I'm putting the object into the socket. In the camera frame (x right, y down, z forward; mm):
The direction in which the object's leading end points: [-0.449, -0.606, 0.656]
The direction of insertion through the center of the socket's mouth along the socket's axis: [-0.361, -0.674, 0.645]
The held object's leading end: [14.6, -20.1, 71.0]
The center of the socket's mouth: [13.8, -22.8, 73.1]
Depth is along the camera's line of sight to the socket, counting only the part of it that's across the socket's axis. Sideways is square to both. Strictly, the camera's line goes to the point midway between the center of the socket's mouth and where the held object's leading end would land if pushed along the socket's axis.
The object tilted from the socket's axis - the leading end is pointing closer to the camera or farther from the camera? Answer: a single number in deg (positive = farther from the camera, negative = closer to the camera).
-2
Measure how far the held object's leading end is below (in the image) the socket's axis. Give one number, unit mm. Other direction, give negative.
+1
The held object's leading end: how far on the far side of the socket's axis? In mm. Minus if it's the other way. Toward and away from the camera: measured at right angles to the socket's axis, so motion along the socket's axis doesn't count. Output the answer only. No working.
0
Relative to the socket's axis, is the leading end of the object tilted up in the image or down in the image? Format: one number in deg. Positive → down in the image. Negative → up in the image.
+6
